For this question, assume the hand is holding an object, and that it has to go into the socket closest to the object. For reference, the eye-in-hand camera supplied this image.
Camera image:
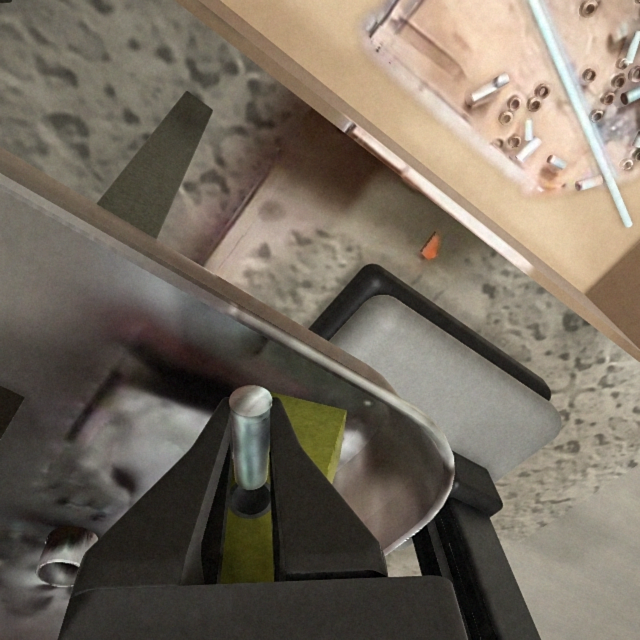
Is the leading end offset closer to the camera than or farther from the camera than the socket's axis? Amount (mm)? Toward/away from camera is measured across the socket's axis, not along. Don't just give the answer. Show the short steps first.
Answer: Leading end at (251, 476), socket at (251, 497)
Gap along the axis ≈ 7.8 mm
Pushed straight in, it lands at (251, 490)
Its miss has a component of 7.5 px farther from the camera
Scale that way ≈ 2.26 px/mm
Offset = 7.5 / 2.26 = 3.3 mm
So: 3.3 mm farther

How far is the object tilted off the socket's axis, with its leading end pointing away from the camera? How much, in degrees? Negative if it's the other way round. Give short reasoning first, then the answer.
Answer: Leading end at (251, 476)
30 mm back along its center line: (250, 422)
If it were straight, that would be at (251, 417)
The difference has a component of 4.4 px closer to the camera
At about 2.17 px/mm, that's 4.4 / 2.17 = 2.0 mm
Its tail end leans asin(2.0 / 30) = 4° that way, so its leading end points farther from the camera
So: 4
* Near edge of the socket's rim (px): (251, 514)
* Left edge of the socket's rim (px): (231, 498)
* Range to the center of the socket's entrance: 19.6 cm
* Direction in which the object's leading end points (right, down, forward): [-0.08, 0.79, 0.60]
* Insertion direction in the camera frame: [-0.08, 0.83, 0.55]
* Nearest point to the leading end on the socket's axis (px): (251, 484)
